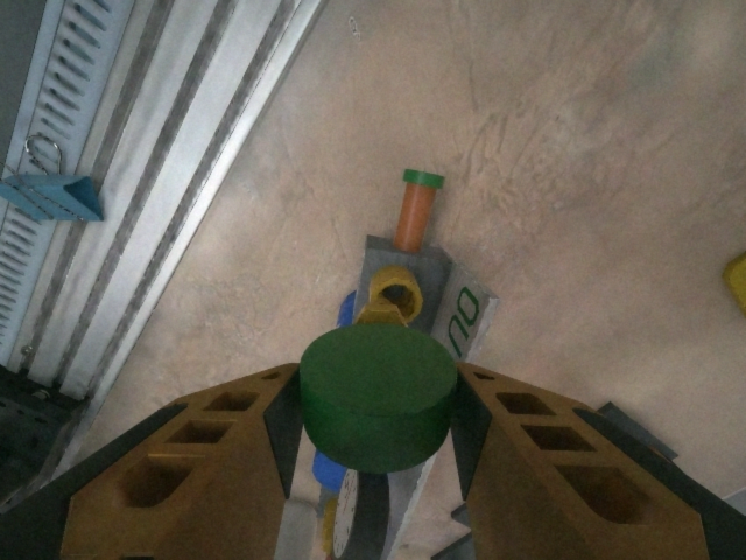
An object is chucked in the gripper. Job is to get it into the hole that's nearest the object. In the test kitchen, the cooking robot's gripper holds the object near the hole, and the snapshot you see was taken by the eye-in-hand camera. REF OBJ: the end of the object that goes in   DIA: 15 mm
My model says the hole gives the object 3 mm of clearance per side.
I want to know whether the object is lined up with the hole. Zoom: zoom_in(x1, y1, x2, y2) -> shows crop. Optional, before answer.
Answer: zoom_in(320, 240, 450, 370)
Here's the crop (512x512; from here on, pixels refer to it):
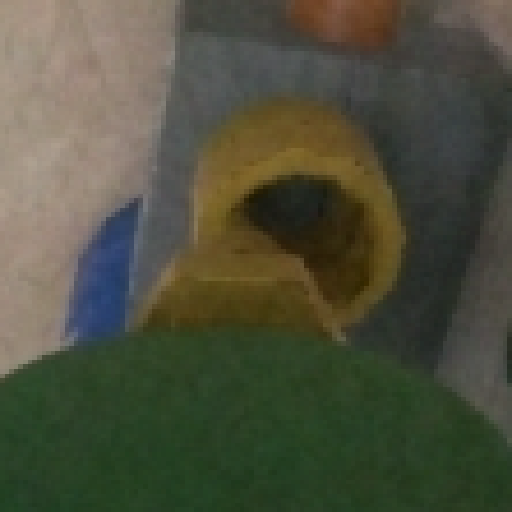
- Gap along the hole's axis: 4 mm
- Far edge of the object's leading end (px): (246, 321)
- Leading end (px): (238, 273)
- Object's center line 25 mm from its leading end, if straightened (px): (248, 378)
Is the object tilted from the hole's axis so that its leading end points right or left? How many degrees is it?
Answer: Right, 3°
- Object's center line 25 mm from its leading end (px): (234, 361)
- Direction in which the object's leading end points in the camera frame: [0.05, -0.29, 0.95]
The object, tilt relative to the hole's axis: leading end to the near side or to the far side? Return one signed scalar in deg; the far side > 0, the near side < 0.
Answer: 6
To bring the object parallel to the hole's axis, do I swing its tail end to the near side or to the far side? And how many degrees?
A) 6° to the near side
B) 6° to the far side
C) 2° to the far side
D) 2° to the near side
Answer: B
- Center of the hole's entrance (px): (299, 248)
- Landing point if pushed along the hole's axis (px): (237, 260)
